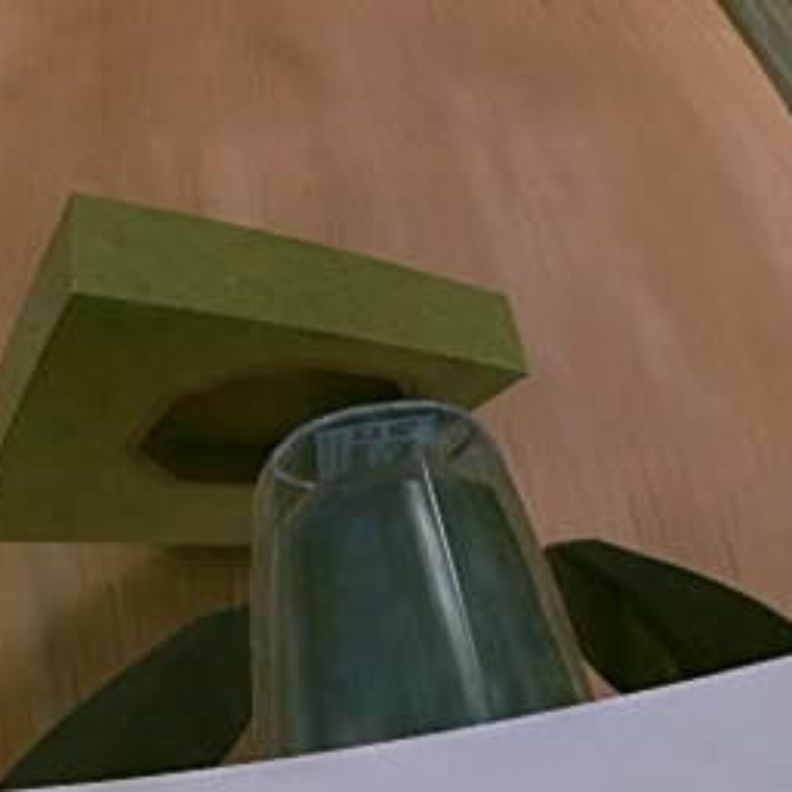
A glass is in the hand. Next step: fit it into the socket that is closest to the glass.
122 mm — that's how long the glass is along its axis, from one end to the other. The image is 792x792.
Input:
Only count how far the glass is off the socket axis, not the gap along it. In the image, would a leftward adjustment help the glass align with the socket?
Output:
Yes
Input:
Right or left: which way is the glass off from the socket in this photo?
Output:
It's off to the right.
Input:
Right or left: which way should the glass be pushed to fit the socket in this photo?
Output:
It should be pushed to the left.
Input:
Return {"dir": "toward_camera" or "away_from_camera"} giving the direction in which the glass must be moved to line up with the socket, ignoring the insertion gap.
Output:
{"dir": "toward_camera"}
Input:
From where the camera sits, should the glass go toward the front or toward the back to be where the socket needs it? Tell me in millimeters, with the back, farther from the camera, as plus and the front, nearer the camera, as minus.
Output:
-9.5 mm
